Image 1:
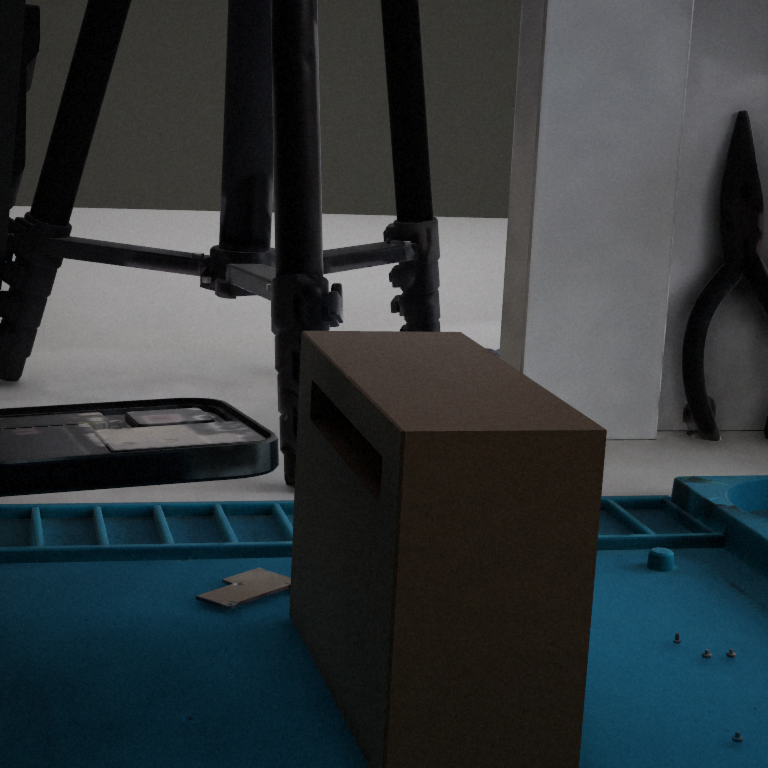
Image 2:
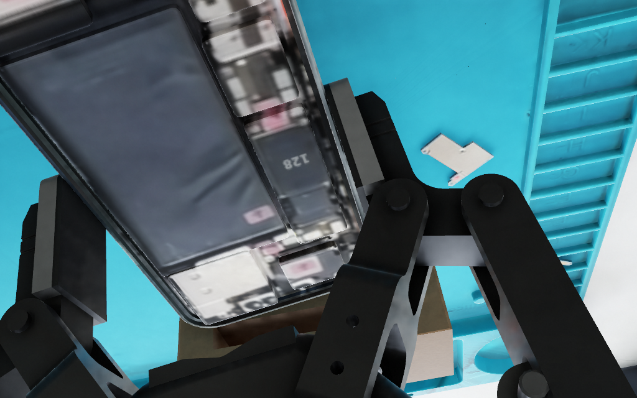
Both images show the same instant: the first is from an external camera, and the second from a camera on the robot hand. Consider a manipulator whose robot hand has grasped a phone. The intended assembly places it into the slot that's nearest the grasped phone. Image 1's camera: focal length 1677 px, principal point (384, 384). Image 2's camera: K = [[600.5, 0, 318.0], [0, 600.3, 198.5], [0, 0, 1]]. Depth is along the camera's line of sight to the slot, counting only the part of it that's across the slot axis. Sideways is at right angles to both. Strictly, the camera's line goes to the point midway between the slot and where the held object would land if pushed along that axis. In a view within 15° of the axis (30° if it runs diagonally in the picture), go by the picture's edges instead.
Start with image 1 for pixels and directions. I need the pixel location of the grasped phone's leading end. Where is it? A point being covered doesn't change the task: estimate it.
(251, 431)
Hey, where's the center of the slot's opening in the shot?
(342, 436)
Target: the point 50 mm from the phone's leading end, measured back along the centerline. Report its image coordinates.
(27, 446)
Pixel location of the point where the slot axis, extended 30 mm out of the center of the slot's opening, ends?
(213, 437)
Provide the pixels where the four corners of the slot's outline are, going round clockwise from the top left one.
(311, 379), (382, 457), (379, 504), (310, 419)
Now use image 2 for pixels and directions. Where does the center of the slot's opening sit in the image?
(305, 320)
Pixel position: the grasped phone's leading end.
(288, 298)
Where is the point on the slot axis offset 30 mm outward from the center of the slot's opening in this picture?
(288, 281)
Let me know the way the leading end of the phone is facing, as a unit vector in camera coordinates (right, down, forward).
[0.26, 0.64, 0.72]
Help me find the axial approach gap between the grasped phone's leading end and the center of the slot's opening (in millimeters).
22 mm
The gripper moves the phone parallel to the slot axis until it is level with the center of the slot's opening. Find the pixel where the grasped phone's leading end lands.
(300, 325)
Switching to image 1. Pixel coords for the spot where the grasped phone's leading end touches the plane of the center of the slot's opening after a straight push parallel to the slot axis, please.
(345, 430)
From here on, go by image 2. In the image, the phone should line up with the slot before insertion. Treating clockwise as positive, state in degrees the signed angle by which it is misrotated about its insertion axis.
-5°
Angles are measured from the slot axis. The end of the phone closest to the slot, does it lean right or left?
It leans right.
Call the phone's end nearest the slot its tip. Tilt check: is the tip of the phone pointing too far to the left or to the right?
right
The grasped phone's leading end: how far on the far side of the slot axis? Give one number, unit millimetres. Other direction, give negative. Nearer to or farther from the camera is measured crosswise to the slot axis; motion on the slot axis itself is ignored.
-1
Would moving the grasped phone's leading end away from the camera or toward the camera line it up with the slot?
Away
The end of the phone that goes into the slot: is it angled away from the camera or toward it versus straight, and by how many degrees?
Toward the camera, 4°
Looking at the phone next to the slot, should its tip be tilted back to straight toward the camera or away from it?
Its tip should be tilted back away from the camera.
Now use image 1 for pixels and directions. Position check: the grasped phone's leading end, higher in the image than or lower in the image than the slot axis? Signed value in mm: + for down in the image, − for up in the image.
-1
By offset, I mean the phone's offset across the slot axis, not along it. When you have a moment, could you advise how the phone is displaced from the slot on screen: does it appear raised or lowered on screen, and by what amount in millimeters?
Raised, 1 mm
